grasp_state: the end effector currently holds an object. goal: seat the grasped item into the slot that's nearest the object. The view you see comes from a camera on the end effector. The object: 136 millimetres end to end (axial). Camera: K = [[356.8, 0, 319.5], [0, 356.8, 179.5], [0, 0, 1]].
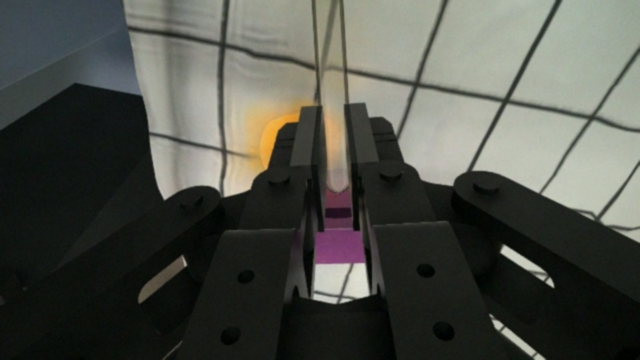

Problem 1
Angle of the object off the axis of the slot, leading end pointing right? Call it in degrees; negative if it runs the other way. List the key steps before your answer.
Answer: Leading end at (338, 193)
50 mm back along its center line: (330, 47)
If it were straight, that would be at (331, 54)
The difference has a component of 1.0 px left
At about 3.38 px/mm, that's 1.0 / 3.38 = 0.3 mm
Its tail end leans asin(0.3 / 50) = 0° that way
=> 0
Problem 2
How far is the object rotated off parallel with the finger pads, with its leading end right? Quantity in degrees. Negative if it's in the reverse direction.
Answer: 0
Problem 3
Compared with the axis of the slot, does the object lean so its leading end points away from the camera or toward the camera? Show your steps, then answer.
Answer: If it were straight, the object would be seen about 52° from end-on
It's seen about 64° from end-on
Its tail end leans 64 - 52 = 12° away from the camera, so its leading end points toward the camera
=> toward
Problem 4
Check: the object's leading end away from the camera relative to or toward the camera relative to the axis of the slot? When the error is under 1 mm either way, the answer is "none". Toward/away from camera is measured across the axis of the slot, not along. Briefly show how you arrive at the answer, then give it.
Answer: Leading end at (338, 193), slot at (339, 212)
Gap along the axis ≈ 14.2 mm
Pushed straight in, it lands at (339, 221)
Its miss has a component of 9.0 px toward the camera
Scale that way ≈ 1.71 px/mm
Offset = 9.0 / 1.71 = 5.3 mm
=> toward
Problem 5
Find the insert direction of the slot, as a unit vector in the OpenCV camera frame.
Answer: [0.07, 0.81, 0.59]
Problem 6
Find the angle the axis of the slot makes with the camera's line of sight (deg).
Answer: 48°
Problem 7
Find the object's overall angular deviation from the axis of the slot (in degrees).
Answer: 13°
